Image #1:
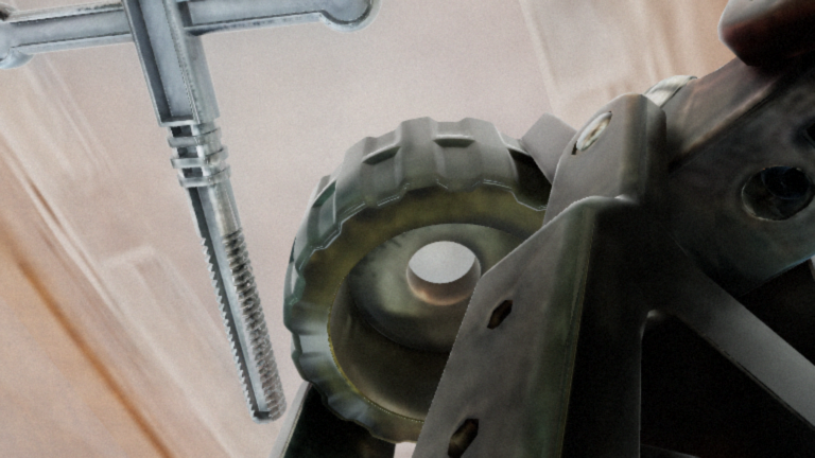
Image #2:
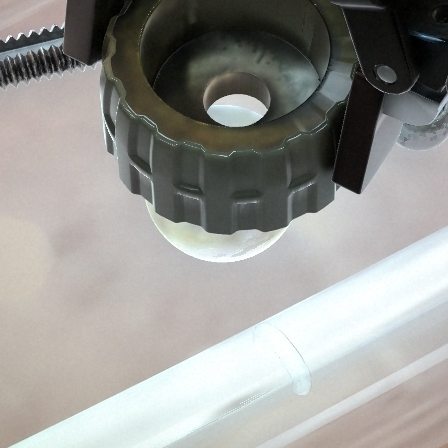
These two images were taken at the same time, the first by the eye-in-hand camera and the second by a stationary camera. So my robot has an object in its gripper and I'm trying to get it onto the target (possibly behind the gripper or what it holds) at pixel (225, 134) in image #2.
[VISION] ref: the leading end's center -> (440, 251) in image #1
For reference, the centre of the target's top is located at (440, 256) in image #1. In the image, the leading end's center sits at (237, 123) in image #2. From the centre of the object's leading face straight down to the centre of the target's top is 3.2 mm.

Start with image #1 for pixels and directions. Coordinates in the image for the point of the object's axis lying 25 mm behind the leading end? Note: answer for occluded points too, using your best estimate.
(449, 317)

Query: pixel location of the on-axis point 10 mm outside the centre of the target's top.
(439, 276)

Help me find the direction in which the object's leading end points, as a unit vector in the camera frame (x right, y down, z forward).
[-0.01, -0.44, 0.90]

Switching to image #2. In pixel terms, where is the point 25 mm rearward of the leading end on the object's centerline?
(235, 59)

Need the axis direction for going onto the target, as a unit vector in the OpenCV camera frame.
[-0.04, 0.62, 0.78]

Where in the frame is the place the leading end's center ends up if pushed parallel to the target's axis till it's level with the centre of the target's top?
(237, 132)

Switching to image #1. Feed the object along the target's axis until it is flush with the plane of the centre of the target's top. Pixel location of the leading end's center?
(441, 245)

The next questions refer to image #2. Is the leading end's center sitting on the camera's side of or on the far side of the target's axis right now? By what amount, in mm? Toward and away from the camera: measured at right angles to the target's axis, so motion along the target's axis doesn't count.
Far side, 0.6 mm

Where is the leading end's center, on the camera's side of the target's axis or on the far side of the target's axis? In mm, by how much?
Far side, 0.6 mm

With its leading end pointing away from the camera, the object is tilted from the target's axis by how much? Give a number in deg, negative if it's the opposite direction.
5.9

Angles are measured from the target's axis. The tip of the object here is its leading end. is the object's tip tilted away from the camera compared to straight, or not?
yes

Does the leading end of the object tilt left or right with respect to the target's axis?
Right

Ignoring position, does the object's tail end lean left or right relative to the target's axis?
Left

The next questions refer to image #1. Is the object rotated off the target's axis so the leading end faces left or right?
Left

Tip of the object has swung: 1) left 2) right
1

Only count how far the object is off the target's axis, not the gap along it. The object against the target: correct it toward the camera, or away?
away

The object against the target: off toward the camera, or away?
toward the camera
